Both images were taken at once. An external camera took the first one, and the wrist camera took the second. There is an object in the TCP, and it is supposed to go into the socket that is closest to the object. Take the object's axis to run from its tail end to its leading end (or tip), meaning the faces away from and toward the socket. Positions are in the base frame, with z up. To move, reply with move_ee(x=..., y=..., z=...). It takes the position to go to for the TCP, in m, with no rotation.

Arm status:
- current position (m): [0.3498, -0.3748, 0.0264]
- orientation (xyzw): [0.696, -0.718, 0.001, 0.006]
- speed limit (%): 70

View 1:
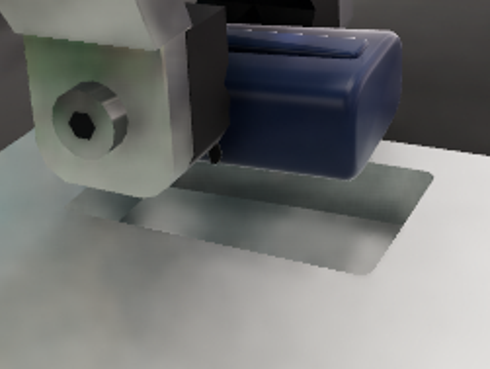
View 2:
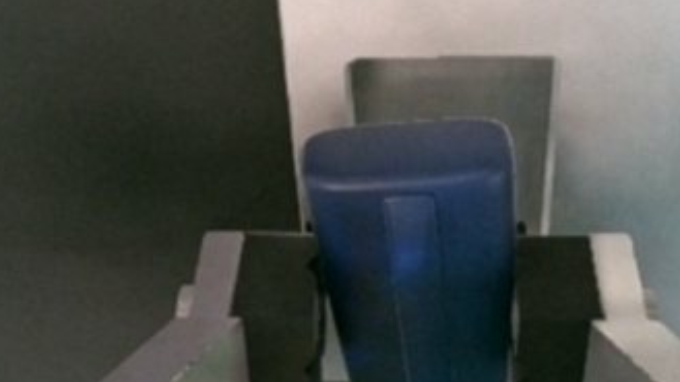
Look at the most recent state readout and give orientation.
[0.696, -0.718, 0.001, 0.006]
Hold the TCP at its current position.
move_ee(x=0.3498, y=-0.3748, z=0.0264)
